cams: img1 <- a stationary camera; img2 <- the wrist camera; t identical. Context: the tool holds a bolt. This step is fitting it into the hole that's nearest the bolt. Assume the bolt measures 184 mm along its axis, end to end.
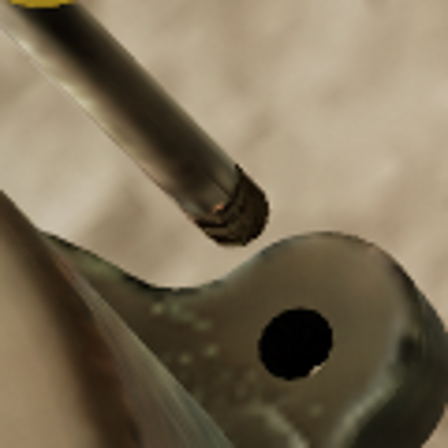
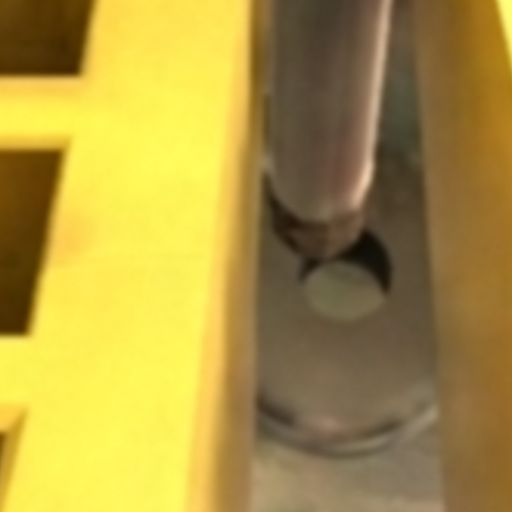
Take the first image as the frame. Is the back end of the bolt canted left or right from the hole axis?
left

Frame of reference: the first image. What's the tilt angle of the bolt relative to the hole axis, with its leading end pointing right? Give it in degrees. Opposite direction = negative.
2
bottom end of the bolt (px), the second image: (316, 214)
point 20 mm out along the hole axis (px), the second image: (354, 189)
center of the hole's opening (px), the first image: (296, 344)
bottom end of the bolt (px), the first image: (238, 217)
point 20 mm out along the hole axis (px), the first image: (211, 242)
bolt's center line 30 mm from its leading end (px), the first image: (91, 67)
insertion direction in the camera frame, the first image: [0.34, 0.41, 0.84]

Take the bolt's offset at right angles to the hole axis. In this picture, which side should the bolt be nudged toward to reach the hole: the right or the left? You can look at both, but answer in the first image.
It should be nudged toward the left.

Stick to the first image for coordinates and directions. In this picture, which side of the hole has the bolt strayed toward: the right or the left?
It has strayed toward the right.
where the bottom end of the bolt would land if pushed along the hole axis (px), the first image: (333, 333)
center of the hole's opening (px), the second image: (345, 271)

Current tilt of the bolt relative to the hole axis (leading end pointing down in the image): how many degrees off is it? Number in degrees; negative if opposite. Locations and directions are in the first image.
-2
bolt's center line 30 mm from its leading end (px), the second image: (328, 21)
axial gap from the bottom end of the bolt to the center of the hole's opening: 23 mm
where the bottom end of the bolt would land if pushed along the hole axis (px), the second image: (310, 305)

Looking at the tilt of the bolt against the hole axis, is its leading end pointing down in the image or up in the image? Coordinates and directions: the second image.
down
